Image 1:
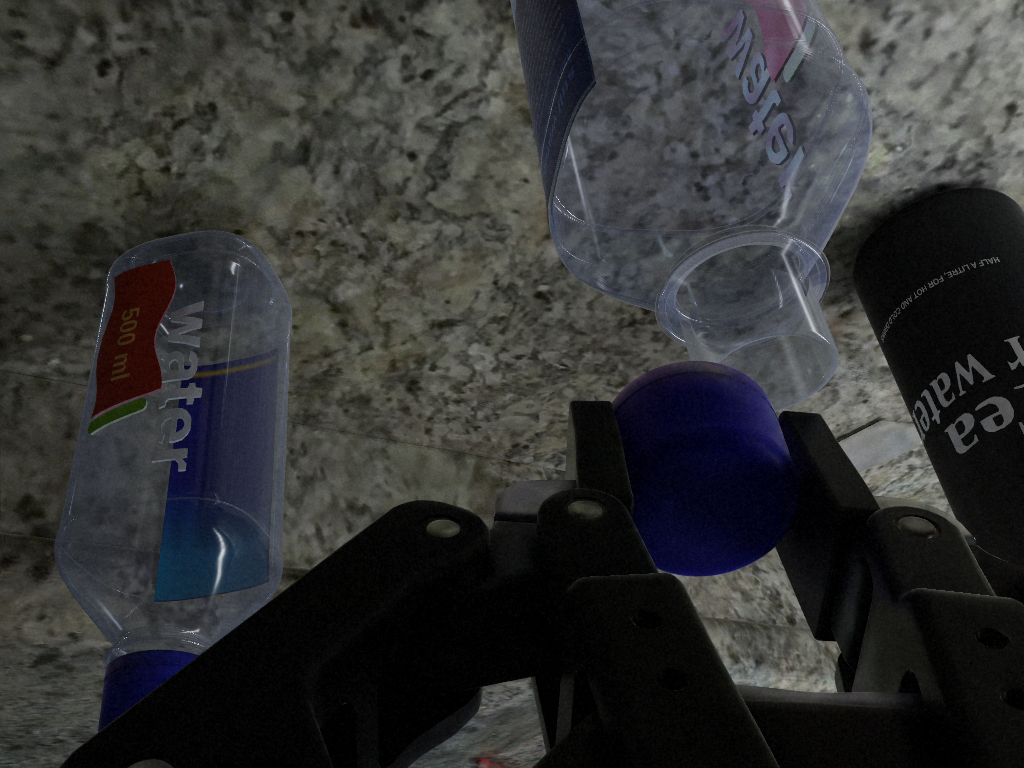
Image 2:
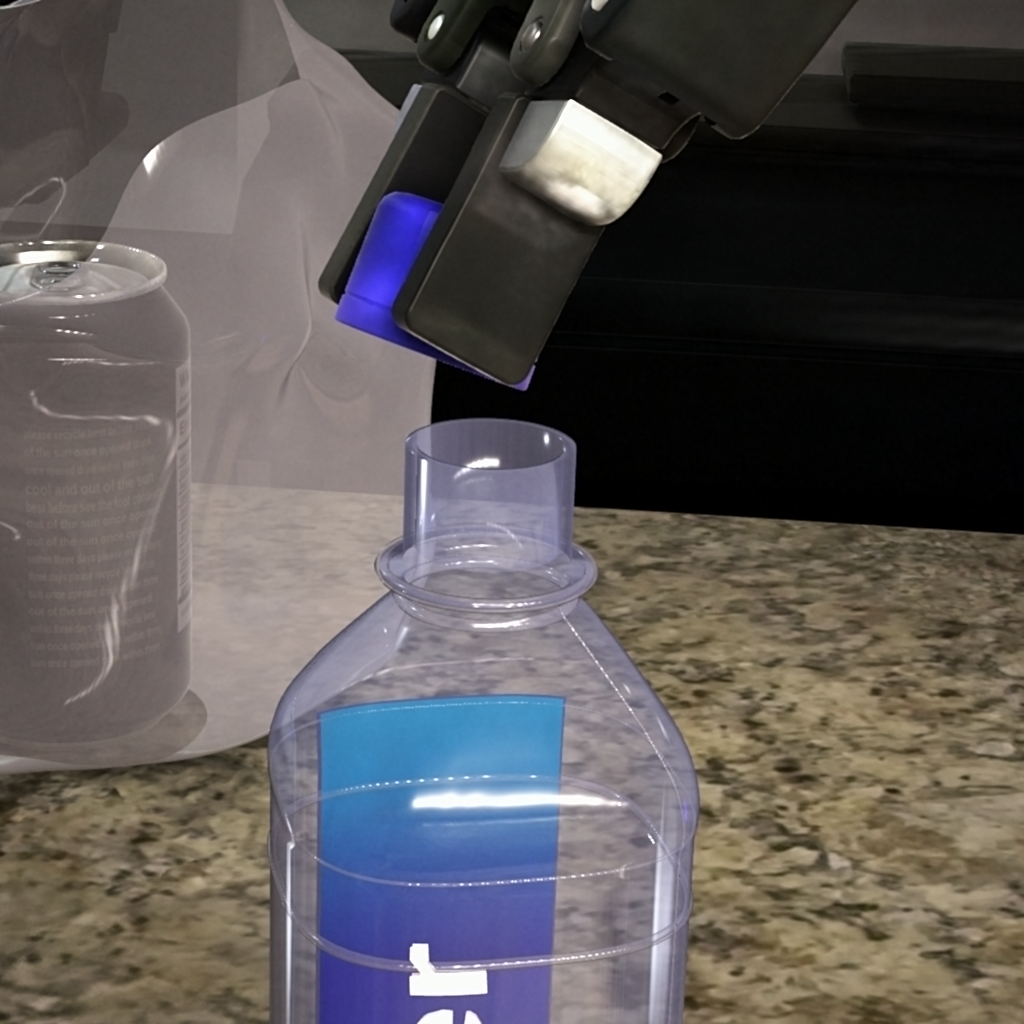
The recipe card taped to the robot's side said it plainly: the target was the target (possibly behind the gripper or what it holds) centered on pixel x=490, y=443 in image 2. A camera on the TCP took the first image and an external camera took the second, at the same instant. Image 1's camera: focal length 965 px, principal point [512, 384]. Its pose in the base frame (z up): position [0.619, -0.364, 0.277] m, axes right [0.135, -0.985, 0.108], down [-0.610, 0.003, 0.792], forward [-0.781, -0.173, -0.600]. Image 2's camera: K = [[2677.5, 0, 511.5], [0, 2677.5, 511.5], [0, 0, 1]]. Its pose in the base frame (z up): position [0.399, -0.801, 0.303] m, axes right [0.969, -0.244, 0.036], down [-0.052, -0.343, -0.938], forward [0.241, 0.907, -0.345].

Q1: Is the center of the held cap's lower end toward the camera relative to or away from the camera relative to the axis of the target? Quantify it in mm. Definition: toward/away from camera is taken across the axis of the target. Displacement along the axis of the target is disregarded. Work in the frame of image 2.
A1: away, 13.6 mm
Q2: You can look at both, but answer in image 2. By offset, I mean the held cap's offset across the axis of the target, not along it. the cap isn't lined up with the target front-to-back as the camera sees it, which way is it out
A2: back, away from the camera
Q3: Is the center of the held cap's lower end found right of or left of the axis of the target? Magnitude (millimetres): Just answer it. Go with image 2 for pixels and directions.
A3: left, 9.5 mm
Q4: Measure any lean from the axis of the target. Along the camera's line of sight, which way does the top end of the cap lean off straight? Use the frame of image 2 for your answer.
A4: Away from the camera
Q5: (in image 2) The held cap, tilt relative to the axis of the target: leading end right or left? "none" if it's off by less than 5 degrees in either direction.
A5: left
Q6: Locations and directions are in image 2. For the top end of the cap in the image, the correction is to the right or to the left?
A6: left
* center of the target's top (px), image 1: [768, 375]
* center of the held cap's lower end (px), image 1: [688, 437]
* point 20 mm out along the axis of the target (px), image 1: [800, 469]
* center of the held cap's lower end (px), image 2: [429, 355]
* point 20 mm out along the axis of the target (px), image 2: [495, 312]
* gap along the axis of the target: 9.1 mm
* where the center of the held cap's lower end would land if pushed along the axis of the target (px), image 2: [428, 413]
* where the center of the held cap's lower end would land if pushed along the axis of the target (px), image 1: [677, 395]
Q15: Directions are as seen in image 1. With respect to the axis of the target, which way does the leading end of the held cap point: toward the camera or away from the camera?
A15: away
